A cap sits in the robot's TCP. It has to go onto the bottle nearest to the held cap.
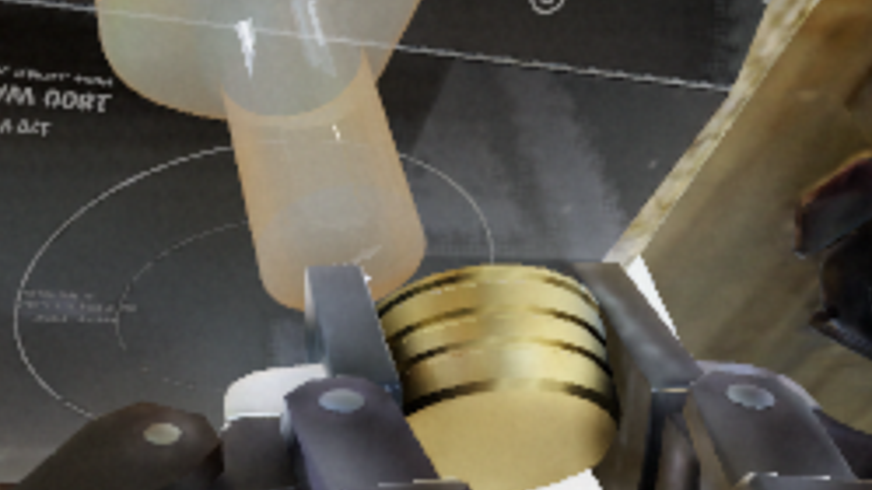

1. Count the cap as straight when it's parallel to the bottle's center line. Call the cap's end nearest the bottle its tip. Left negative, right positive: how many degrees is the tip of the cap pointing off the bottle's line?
8°

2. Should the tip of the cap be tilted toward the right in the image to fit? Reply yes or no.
no

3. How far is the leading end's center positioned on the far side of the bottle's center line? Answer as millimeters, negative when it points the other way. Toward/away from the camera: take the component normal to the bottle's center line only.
-7.8

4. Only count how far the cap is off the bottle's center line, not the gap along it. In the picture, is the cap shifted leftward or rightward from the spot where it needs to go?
It's shifted rightward.

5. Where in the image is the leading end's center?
[477, 332]

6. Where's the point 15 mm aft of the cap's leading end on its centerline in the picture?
[493, 436]

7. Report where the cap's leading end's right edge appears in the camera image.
[599, 312]

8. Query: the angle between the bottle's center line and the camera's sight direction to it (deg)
53 degrees

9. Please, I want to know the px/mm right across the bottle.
6.8

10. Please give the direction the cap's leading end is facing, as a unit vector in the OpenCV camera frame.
[-0.03, -0.82, 0.57]

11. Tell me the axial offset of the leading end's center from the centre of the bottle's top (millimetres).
23.4 mm

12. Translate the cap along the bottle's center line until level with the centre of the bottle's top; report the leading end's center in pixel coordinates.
[432, 199]
